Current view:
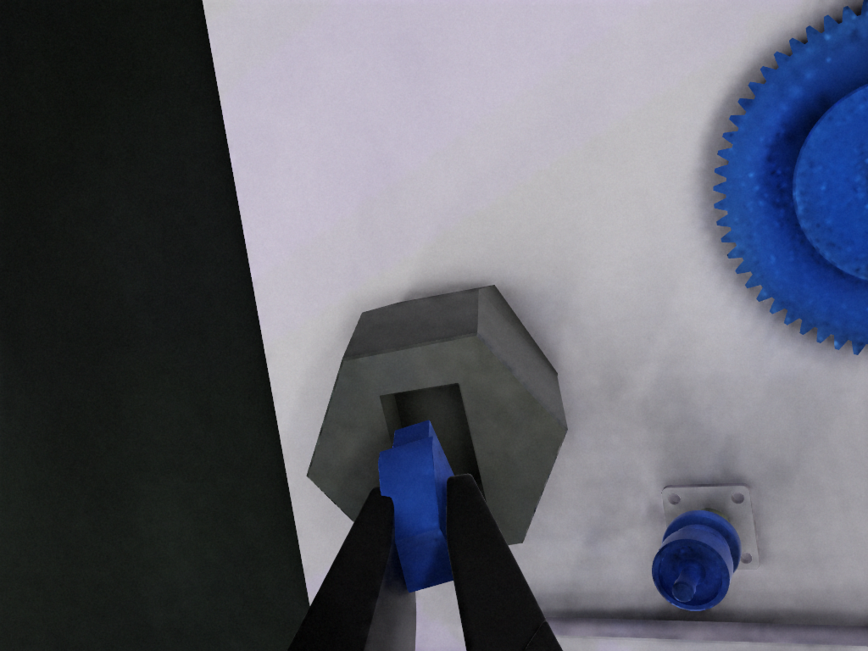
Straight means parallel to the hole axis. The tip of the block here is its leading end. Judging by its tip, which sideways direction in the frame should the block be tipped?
Right
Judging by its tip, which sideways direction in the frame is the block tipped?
Left
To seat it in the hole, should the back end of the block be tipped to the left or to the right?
left
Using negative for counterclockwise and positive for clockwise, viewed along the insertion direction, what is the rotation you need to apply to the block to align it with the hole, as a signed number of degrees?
+9°
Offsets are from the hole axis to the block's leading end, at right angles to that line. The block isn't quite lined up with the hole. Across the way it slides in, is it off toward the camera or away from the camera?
toward
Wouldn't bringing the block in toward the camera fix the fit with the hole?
No
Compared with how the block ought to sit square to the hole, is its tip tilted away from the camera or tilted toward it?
Toward it
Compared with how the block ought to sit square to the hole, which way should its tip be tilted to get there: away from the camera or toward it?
Away from the camera
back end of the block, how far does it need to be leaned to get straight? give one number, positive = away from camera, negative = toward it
-6°
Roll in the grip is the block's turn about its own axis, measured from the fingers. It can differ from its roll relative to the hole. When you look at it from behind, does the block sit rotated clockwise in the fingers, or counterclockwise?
counterclockwise
